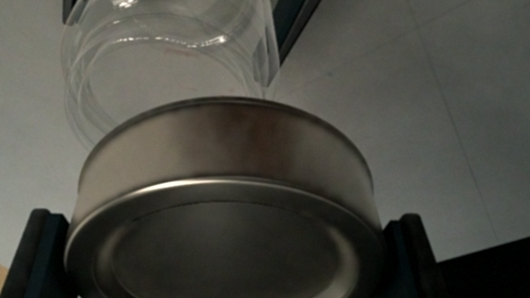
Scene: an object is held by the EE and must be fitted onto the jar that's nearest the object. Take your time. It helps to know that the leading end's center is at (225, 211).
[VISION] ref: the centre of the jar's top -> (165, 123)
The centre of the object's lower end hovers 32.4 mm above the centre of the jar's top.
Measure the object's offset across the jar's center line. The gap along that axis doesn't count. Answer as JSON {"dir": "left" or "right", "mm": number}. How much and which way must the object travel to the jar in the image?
{"dir": "left", "mm": 18.9}
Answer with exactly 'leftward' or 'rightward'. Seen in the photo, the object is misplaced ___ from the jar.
rightward
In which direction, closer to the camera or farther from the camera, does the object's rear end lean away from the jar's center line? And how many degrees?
Closer, 1 degree
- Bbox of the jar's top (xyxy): [62, 33, 262, 186]
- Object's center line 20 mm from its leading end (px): (225, 282)
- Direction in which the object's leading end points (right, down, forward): [0.00, -0.71, 0.70]
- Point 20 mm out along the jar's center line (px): (157, 171)
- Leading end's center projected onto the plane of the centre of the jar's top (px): (225, 128)
